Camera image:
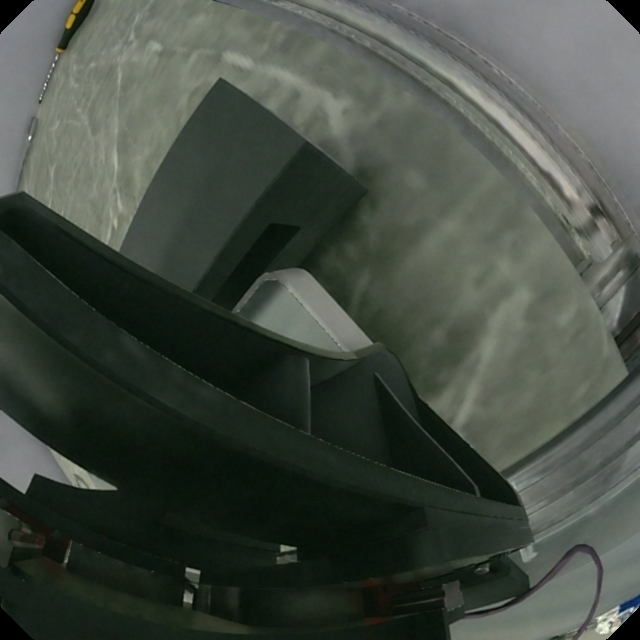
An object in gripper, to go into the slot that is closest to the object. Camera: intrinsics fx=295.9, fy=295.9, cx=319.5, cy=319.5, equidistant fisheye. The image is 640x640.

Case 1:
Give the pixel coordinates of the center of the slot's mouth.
x=231, y=294
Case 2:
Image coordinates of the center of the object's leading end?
x=238, y=314
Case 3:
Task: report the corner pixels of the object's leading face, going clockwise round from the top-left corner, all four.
x=263, y=270, x=291, y=264, x=223, y=345, x=194, y=360
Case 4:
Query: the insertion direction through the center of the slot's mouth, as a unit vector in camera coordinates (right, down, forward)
[-0.67, -0.74, 0.05]
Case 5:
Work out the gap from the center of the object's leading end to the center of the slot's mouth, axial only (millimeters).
3.2
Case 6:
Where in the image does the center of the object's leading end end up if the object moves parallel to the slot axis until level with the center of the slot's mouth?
x=234, y=309
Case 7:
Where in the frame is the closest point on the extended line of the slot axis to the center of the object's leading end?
x=236, y=300
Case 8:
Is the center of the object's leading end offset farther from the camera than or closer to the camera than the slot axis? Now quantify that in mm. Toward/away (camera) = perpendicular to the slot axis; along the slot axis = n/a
20.0 mm farther
